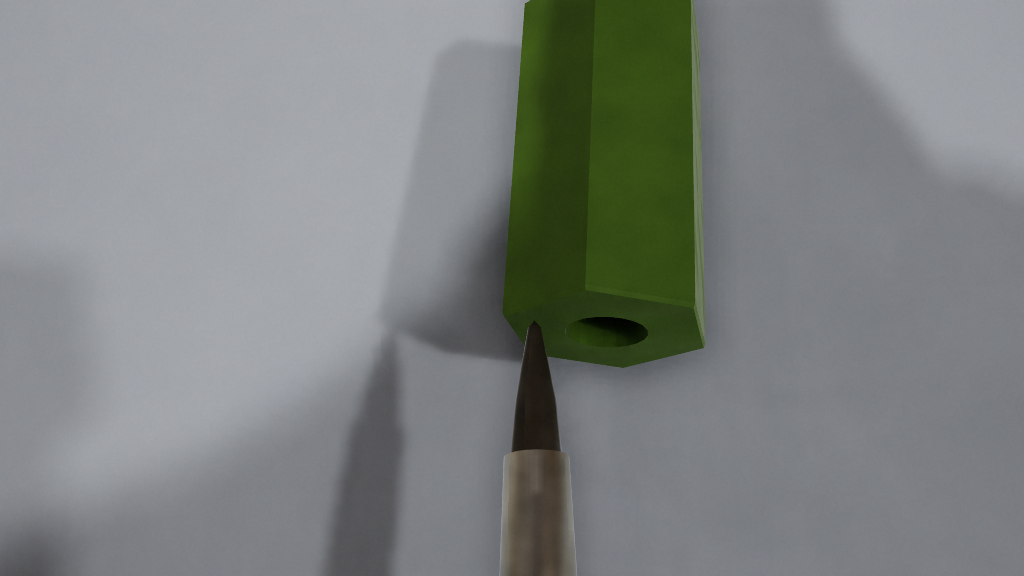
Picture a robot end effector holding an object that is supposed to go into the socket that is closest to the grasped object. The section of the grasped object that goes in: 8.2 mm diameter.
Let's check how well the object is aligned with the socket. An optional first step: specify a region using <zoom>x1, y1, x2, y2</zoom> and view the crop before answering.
<zoom>300, 120, 750, 570</zoom>
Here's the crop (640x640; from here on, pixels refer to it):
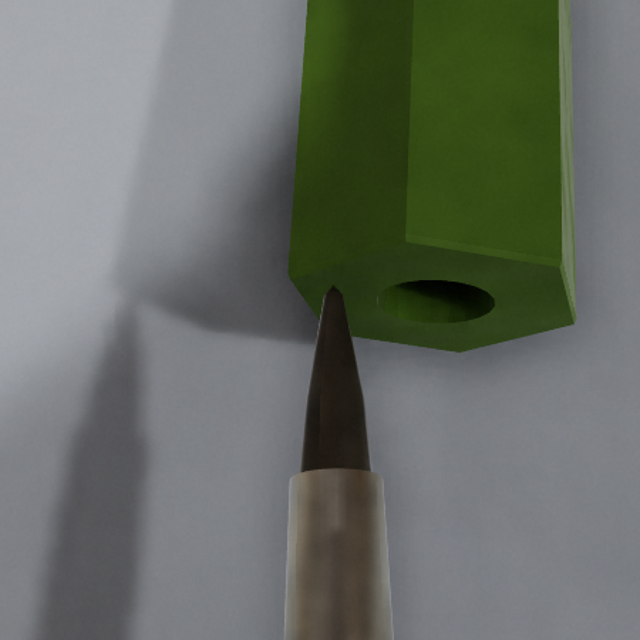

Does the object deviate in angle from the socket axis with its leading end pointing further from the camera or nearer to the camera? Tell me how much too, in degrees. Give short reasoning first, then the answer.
Leading end at (333, 284)
20 mm back along its center line: (336, 519)
If it were straight, that would be at (319, 518)
The difference has a component of 0.8 px further from the camera
At about 2.81 px/mm, that's 0.8 / 2.81 = 0.3 mm
Its back end leans asin(0.3 / 20) = 1° that way, so its leading end points nearer to the camera
So: 1° nearer

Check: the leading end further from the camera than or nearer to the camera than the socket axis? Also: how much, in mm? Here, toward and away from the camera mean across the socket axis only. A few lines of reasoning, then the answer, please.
Leading end at (333, 284), socket at (435, 302)
Gap along the axis ≈ 1.2 mm
Pushed straight in, it lands at (334, 271)
Its miss has a component of 26.4 px nearer to the camera
Scale that way ≈ 4.3 px/mm
Offset = 26.4 / 4.3 = 6.1 mm
So: 6.1 mm nearer

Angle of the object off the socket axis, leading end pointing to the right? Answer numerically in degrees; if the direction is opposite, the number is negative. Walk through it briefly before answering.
Leading end at (333, 284)
20 mm back along its center line: (336, 519)
If it were straight, that would be at (319, 518)
The difference has a component of 16.9 px to the right
At about 12.61 px/mm, that's 16.9 / 12.61 = 1.3 mm
Its back end leans asin(1.3 / 20) = 4° that way, so its leading end points to the left
So: -4

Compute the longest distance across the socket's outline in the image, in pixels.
118

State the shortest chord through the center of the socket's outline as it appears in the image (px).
43

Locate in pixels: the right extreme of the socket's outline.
(495, 305)

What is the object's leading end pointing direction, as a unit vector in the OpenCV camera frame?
[0.00, -0.92, 0.39]
